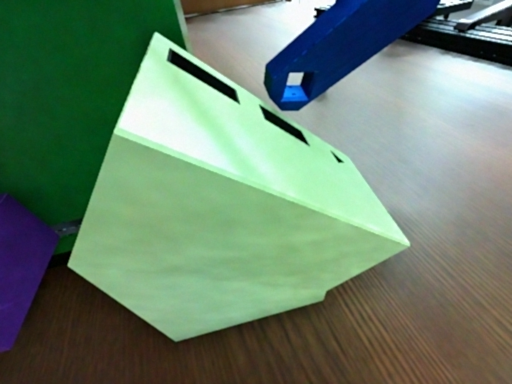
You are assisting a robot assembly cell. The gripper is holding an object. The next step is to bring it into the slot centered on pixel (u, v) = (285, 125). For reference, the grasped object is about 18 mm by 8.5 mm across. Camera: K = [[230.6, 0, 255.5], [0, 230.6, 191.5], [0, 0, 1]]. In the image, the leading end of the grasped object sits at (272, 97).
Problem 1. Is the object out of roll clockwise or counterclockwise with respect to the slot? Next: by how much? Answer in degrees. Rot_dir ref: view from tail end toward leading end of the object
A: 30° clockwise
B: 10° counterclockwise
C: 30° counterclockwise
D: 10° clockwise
B

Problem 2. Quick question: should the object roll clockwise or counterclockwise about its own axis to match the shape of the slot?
Clockwise

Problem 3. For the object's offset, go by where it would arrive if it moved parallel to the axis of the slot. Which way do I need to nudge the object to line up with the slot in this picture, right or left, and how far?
Right, 9 mm

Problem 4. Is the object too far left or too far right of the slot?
left

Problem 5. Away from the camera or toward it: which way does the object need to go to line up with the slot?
toward

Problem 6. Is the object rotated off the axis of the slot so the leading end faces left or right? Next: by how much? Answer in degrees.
Left, 15°

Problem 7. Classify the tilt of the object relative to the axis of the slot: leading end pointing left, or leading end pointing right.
Left

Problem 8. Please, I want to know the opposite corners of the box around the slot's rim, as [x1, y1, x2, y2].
[260, 105, 308, 145]

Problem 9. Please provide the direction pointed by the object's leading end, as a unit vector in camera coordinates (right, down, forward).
[-0.77, 0.47, 0.42]

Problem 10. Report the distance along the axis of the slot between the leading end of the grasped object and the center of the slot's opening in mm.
2 mm

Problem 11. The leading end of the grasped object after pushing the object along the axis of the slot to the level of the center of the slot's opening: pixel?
(268, 102)
